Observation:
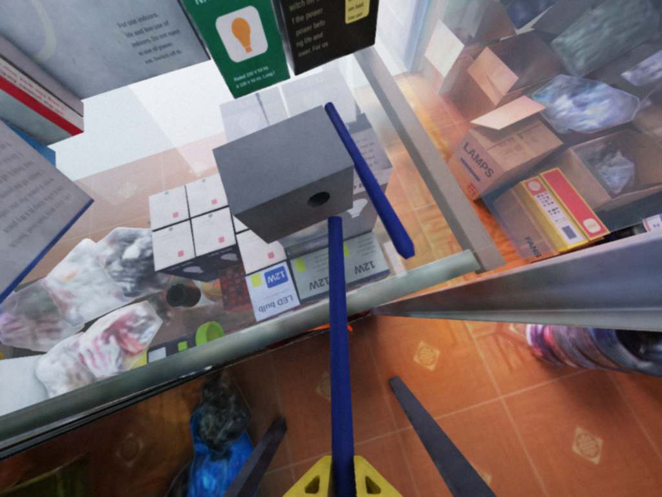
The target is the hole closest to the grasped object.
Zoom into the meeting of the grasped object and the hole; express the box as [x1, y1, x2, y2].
[270, 140, 400, 270]
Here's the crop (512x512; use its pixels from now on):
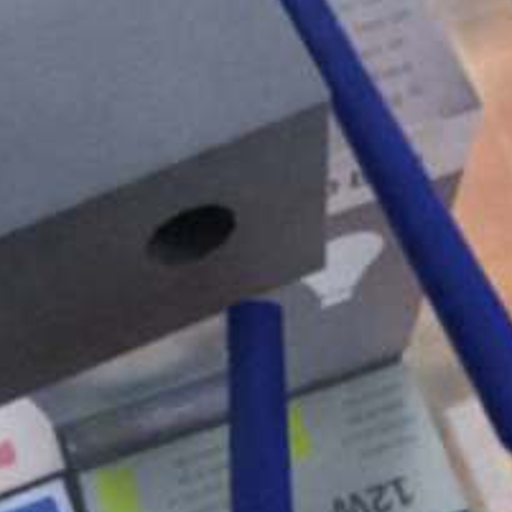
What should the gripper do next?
Tilt the grasped object's rear end 21.9° to the right and 2.3° nearer to the camera, pivoting on its leading end. Shift the grasped object 4 mm to the left and 2 mm nearer to the camera. Then guide it straight in.
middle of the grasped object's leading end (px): [255, 310]
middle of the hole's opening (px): [191, 236]
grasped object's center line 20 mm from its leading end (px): [260, 450]
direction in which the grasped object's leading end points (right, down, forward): [-0.03, -0.98, 0.21]
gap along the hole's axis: 13 mm
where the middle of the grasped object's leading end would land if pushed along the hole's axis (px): [218, 233]
